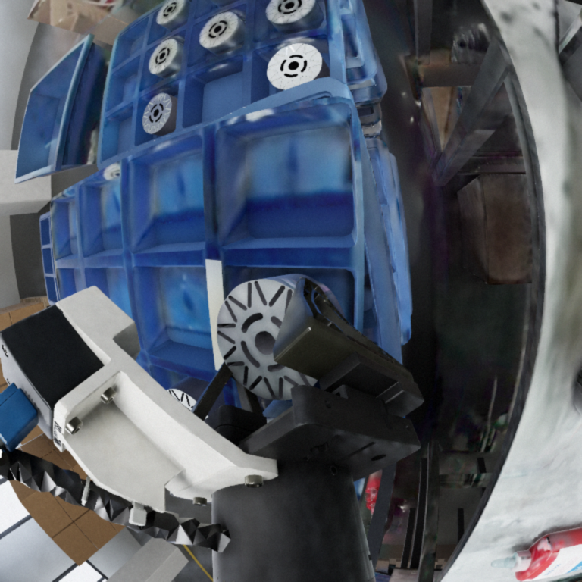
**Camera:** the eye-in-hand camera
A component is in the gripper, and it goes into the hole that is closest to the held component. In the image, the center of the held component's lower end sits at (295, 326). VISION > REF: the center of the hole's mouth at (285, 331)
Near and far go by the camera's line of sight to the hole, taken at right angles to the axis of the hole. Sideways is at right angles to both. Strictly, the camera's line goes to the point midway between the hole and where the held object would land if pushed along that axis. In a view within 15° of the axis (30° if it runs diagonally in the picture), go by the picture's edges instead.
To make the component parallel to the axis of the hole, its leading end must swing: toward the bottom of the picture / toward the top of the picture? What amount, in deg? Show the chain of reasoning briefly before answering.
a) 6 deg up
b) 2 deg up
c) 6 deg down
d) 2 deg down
Leading end at (295, 326)
30 mm back along its center line: (274, 338)
If it were straight, that would be at (277, 342)
The difference has a component of 5.3 px toward the top of the picture
At about 1.63 px/mm, that's 5.3 / 1.63 = 3.3 mm
Its rear end leans asin(3.3 / 30) = 6° that way, so its leading end points toward the bottom of the picture
=> a
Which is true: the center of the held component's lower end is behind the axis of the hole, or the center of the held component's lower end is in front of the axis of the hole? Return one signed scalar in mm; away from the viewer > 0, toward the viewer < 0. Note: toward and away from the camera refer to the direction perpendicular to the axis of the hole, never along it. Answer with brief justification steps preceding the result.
Leading end at (295, 326), hole at (285, 331)
Gap along the axis ≈ 7.9 mm
Pushed straight in, it lands at (299, 323)
Its miss has a component of 16.1 px toward the viewer
Scale that way ≈ 1.17 px/mm
Offset = 16.1 / 1.17 = 13.8 mm
=> -13.8
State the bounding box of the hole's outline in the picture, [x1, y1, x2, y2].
[220, 264, 358, 399]
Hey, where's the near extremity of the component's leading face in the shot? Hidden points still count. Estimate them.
(333, 293)
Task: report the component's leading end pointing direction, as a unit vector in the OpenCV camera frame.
[0.45, -0.13, 0.89]
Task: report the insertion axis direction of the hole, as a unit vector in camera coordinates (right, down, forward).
[0.38, -0.21, 0.90]
